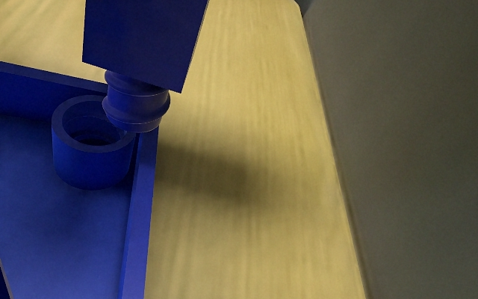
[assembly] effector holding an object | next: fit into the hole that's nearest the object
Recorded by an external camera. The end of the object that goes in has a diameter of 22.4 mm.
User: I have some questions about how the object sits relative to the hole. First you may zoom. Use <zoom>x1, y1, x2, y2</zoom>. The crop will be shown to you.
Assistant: <zoom>0, 0, 270, 270</zoom>
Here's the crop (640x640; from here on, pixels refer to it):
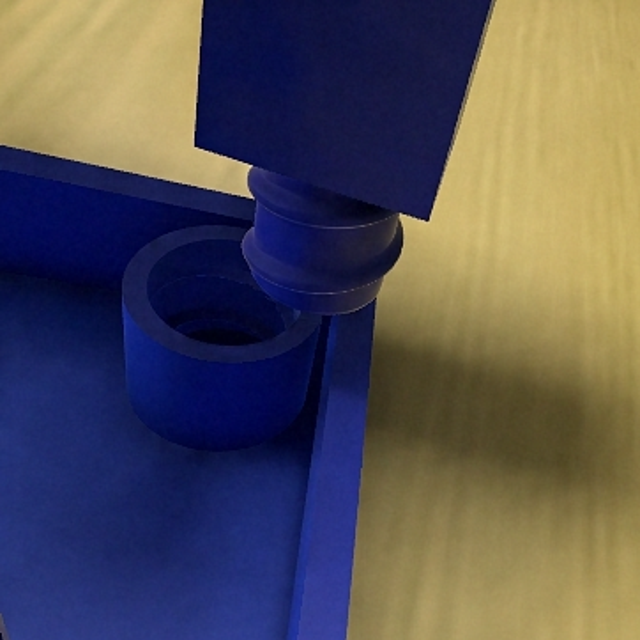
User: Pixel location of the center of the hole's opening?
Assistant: (228, 289)
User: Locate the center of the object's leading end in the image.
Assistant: (316, 273)
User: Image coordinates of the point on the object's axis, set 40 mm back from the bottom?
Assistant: (362, 30)
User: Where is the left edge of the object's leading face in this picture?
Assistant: (247, 262)
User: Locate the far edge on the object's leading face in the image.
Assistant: (319, 235)
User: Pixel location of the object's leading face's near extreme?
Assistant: (313, 316)
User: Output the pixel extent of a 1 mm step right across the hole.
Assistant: 6.4
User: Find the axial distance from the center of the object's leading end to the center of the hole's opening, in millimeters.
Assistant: 13 mm
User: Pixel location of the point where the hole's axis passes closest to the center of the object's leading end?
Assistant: (233, 232)
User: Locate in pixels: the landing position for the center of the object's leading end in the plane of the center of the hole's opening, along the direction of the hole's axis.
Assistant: (306, 328)
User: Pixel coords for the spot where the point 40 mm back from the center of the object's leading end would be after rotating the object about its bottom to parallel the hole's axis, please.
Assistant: (359, 46)
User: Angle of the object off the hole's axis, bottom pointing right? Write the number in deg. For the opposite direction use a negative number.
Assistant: 0
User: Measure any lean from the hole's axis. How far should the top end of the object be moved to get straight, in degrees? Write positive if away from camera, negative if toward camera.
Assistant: -7°
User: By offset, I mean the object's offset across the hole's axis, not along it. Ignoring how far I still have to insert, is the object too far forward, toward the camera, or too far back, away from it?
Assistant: It's too far forward.
